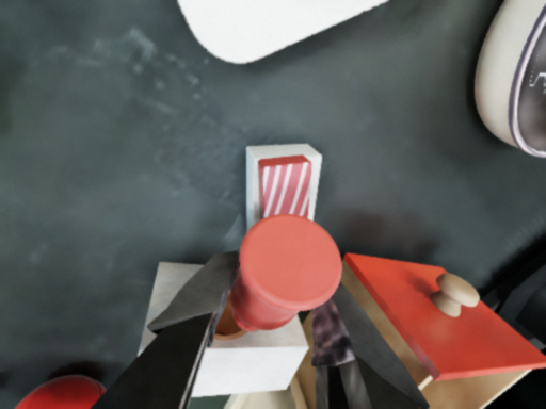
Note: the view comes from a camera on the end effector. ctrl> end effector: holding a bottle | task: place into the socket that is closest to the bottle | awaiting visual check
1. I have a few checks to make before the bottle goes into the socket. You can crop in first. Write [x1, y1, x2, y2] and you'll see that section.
[40, 89, 360, 409]
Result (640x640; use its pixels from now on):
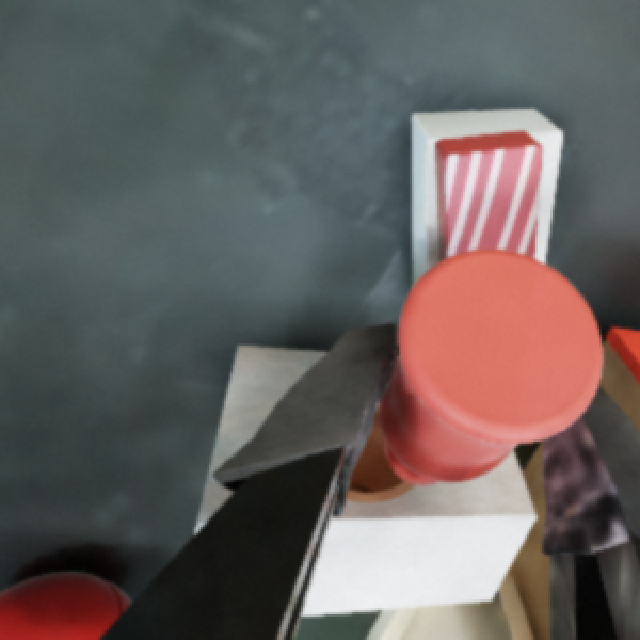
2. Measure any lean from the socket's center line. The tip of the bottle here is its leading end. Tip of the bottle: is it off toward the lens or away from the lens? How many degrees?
Away from the lens, 28°
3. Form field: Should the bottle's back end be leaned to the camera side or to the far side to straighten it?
The back end should be leaned 28° to the far side.
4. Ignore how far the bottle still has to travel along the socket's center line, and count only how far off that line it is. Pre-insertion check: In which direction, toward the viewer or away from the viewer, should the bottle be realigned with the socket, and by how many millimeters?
Away from the viewer, 6.3 mm
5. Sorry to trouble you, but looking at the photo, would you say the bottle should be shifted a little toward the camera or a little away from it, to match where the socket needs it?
away
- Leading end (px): (423, 443)
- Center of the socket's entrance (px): (366, 444)
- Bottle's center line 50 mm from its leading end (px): (469, 381)
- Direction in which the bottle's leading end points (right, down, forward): [-0.24, 0.55, 0.80]
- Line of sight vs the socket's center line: 41 deg
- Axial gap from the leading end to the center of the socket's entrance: 14.1 mm
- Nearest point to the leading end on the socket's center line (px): (377, 409)
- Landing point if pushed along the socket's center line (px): (410, 479)
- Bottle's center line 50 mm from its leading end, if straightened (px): (479, 287)
